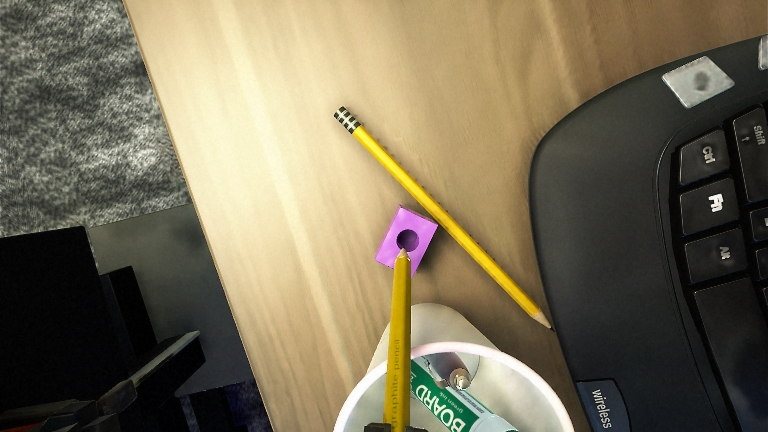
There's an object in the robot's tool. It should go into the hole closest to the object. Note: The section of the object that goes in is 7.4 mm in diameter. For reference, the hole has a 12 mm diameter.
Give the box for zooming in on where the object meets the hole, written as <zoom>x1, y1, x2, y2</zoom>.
<zoom>360, 200, 460, 300</zoom>
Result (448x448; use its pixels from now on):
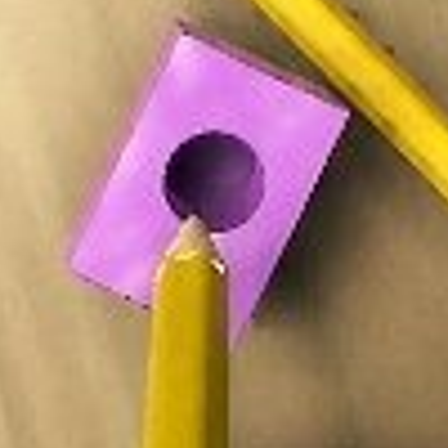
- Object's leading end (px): (195, 207)
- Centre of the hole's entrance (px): (214, 182)
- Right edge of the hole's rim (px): (266, 182)
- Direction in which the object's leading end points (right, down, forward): [0.06, -0.39, 0.92]
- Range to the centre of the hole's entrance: 24.0 cm

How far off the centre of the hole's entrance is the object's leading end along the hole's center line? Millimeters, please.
Hard to tell from nearly end-on: roughly 3 to 28 mm. A look from the side would help.
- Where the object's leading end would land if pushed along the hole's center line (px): (190, 183)
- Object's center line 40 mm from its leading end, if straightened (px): (209, 274)

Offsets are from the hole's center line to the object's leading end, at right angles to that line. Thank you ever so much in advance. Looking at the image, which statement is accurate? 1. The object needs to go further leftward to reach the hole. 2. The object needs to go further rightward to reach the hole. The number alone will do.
2

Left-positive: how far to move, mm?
-2.8 mm

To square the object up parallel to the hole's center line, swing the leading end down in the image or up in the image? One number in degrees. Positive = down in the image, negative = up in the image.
18
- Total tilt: 19°
